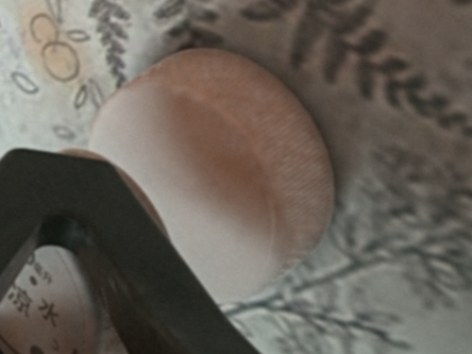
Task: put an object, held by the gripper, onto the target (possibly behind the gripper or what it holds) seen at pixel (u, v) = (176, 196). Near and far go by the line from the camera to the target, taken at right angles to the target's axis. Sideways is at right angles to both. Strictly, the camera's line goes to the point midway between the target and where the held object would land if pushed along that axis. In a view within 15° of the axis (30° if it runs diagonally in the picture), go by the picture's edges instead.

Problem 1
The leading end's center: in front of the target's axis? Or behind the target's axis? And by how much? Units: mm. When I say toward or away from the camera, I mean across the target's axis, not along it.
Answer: in front, 7 mm
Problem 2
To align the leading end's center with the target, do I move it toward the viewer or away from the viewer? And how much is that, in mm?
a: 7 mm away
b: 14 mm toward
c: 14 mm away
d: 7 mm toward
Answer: a
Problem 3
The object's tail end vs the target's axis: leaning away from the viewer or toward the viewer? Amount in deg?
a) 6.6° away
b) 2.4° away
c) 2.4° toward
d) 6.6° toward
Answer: b
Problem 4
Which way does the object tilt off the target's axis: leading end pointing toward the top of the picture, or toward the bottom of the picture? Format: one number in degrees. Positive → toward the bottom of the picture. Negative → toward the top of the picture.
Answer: 3.3
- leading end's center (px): (101, 245)
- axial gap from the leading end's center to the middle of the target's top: 24 mm
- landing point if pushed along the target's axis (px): (200, 178)
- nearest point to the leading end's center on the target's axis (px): (77, 262)
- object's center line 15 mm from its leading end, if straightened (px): (28, 294)
